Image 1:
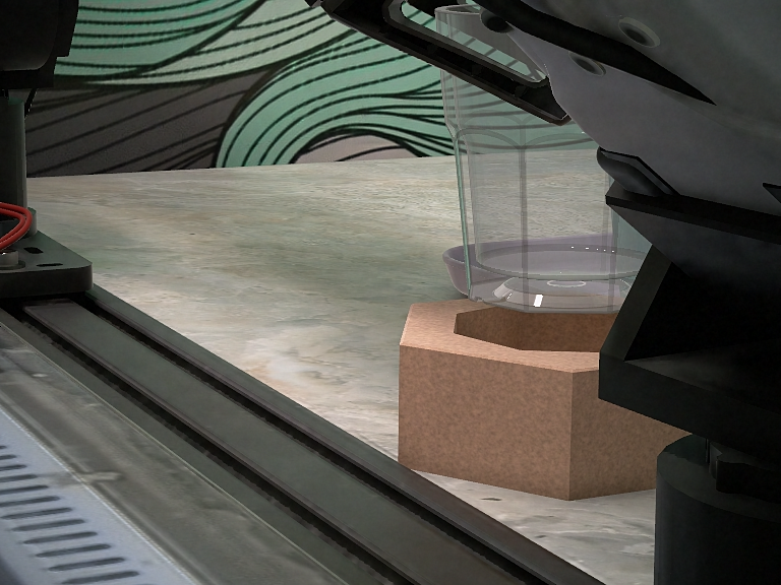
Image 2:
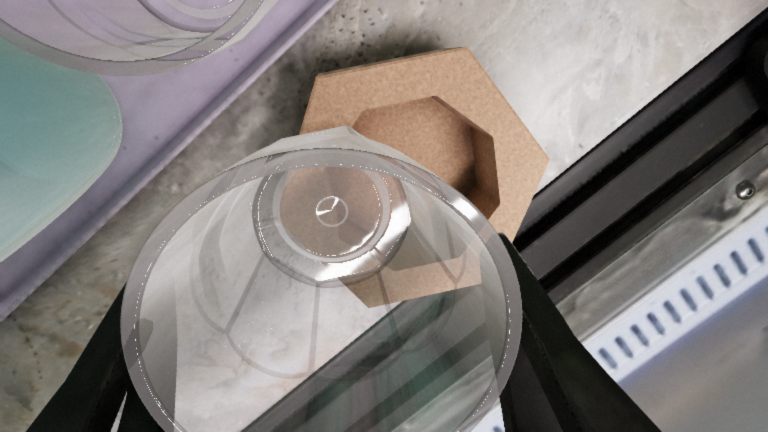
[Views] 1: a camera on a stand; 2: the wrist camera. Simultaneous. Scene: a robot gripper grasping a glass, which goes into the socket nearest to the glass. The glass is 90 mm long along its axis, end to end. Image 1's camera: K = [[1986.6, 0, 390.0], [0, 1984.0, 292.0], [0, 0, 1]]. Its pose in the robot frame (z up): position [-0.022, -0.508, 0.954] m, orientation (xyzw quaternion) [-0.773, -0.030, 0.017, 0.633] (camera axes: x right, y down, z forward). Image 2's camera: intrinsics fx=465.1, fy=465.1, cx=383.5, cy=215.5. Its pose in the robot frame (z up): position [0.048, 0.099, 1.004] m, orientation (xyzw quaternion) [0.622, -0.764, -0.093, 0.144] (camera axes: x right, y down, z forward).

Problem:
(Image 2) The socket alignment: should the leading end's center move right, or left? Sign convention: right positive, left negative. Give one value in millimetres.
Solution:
+33.6
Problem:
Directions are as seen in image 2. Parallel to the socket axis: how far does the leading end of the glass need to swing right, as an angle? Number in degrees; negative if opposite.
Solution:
0
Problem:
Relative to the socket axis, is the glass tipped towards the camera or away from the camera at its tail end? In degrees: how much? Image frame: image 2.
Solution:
away, 1°
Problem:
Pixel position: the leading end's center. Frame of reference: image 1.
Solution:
(566, 295)
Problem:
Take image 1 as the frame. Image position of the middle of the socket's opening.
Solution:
(568, 326)
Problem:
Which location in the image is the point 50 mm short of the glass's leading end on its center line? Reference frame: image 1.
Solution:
(568, 138)
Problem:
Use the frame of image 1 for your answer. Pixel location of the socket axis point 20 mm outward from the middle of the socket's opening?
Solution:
(570, 260)
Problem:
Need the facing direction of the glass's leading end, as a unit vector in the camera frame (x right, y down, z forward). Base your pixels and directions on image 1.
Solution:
[0.00, 0.98, 0.20]
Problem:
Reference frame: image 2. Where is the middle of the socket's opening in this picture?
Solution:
(414, 188)
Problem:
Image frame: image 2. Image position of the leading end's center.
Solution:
(331, 208)
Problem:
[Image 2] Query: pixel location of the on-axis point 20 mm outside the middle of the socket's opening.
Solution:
(423, 203)
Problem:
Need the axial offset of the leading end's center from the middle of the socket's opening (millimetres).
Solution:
2.7 mm
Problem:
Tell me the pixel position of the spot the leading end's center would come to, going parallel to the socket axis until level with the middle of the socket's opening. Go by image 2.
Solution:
(331, 206)
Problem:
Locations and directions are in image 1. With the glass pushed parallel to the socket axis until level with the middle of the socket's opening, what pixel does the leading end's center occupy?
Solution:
(565, 303)
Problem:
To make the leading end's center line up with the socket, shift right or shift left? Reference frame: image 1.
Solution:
right
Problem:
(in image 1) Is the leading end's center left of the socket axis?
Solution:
yes
